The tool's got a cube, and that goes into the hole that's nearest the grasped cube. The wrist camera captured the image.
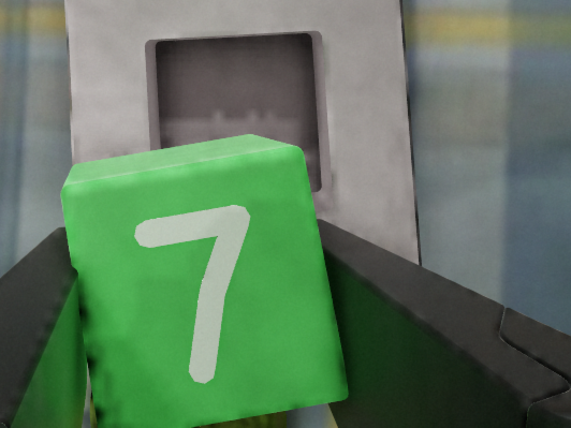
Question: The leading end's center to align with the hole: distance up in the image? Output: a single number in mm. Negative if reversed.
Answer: 17.4
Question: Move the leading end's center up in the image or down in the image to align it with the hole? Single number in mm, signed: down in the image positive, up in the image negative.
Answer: -17.4
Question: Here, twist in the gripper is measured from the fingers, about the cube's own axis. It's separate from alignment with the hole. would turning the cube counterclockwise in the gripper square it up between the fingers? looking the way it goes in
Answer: no
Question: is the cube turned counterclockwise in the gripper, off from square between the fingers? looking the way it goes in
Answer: yes
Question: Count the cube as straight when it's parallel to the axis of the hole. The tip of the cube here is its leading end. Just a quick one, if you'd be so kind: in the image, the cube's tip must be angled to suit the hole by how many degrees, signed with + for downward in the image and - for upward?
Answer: -3.2°
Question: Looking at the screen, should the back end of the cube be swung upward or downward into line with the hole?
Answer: downward
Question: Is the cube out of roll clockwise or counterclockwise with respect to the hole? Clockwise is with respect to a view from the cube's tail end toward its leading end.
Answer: counterclockwise
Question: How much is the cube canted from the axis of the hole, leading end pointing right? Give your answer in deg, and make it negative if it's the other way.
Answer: -9.9
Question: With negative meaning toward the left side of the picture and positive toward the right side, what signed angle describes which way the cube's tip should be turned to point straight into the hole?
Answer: +9.9°
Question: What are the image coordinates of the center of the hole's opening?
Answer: [236, 123]
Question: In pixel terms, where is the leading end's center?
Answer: [179, 243]
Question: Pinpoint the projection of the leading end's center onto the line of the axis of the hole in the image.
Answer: [236, 133]
